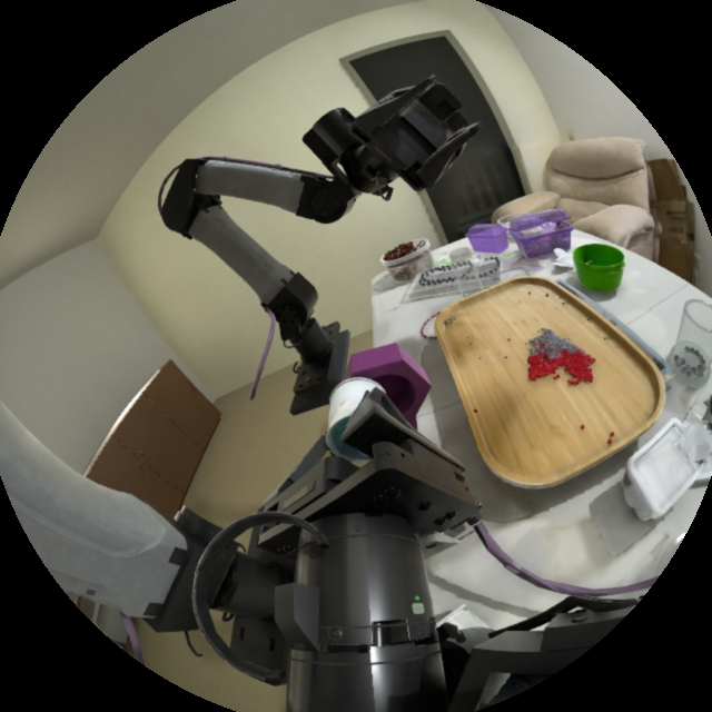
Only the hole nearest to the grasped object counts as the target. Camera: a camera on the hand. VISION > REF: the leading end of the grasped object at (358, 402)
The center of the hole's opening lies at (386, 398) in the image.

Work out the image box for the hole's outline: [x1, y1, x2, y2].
[356, 374, 415, 419]
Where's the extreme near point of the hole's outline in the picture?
(383, 374)
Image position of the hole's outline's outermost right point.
(415, 393)
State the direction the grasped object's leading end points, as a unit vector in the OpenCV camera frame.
[-0.03, -0.44, 0.90]
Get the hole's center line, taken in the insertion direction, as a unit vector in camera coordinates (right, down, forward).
[-0.06, -0.53, 0.85]
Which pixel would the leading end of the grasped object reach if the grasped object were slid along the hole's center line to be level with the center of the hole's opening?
(358, 399)
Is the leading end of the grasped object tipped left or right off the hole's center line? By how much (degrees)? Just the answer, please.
right, 1°
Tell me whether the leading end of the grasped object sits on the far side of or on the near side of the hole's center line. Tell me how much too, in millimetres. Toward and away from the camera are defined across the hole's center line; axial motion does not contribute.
near side, 4.8 mm
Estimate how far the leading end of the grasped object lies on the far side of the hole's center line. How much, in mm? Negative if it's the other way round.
-4.8
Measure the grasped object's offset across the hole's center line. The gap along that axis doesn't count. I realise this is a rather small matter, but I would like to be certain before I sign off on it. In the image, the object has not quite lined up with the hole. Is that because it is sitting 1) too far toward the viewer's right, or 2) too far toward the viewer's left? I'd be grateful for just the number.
2
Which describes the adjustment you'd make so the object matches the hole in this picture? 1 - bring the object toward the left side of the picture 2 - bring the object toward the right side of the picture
2
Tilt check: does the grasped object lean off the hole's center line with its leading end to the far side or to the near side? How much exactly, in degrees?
far side, 6°
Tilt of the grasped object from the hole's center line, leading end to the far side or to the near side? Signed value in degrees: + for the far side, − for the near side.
6
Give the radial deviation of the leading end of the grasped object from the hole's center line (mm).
24.6 mm
